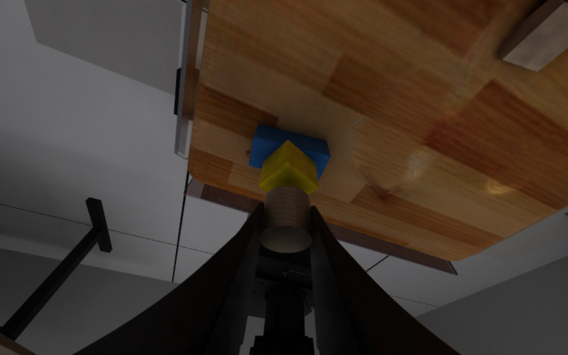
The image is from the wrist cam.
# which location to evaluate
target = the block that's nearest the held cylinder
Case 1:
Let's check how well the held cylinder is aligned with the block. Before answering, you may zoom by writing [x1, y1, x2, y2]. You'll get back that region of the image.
[230, 140, 360, 270]
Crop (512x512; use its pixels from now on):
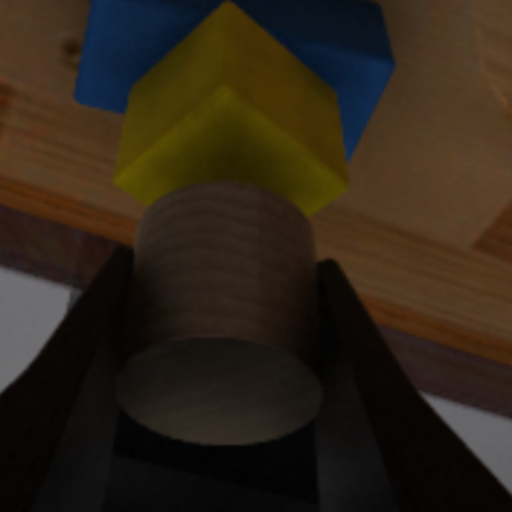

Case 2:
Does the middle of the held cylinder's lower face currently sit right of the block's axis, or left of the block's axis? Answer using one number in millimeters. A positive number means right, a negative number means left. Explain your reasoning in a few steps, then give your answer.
Leading end at x=225, y=242, block at x=230, y=187
Gap along the axis ≈ 14.0 mm
Pushed straight on, it lands at x=226, y=187
Its miss has a component of 4.0 px left
Scale that way ≈ 5.43 px/mm
Offset = 4.0 / 5.43 = 0.7 mm
Answer: -0.7

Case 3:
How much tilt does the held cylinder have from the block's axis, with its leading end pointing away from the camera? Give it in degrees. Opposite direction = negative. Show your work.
If it were straight, the held cylinder would be seen about 46° from end-on
It's seen about 50° from end-on
Its tail end leans 50 - 46 = 4° away from the camera, so its leading end points toward the camera
Answer: -4
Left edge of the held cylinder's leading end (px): x=136, y=238
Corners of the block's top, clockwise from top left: x=108, y=184, x=224, y=86, x=354, y=190, x=236, y=270
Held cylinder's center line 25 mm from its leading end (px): x=219, y=372
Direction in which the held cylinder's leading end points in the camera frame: [0.05, -0.69, 0.72]
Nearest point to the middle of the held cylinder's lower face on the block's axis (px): x=229, y=242
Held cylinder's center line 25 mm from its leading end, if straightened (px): x=221, y=365
